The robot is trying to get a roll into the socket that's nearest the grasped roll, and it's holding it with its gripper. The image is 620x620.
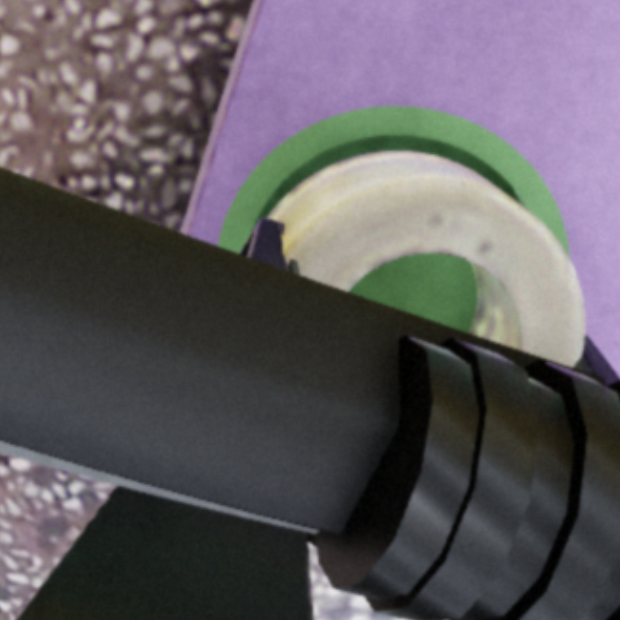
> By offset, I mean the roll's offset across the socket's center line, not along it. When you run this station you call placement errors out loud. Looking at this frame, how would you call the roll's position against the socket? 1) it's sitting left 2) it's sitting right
1
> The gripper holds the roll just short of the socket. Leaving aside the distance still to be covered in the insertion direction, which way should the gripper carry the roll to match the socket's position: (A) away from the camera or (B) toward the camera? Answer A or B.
A
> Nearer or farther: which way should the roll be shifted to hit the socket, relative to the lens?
Farther
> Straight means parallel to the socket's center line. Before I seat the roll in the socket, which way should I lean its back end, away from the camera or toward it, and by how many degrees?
Away from the camera, by 2.2 degrees.
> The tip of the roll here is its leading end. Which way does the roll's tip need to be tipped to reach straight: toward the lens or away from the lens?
Toward the lens, by 2.2°.
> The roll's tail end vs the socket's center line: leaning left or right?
Right
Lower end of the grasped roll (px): [392, 300]
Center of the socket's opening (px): [395, 279]
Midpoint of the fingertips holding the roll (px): [407, 314]
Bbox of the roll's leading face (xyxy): [238, 150, 538, 438]
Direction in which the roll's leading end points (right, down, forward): [-0.30, -0.25, 0.92]
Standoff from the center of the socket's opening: 14 mm
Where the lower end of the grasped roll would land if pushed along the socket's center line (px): [382, 262]
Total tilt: 8.3°
